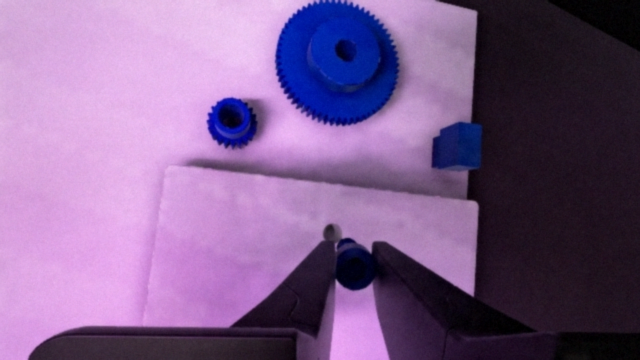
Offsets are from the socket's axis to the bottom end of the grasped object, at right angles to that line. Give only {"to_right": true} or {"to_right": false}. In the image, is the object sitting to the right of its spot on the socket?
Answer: {"to_right": false}
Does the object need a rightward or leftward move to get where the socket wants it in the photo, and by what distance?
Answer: Rightward, 1.5 mm
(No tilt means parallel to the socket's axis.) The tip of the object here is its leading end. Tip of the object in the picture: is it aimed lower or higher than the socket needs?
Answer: higher
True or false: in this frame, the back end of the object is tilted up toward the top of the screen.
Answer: False
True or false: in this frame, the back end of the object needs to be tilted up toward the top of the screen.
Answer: True
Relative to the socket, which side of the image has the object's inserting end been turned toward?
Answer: Right
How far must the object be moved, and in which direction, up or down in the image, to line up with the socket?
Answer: 3.7 mm up
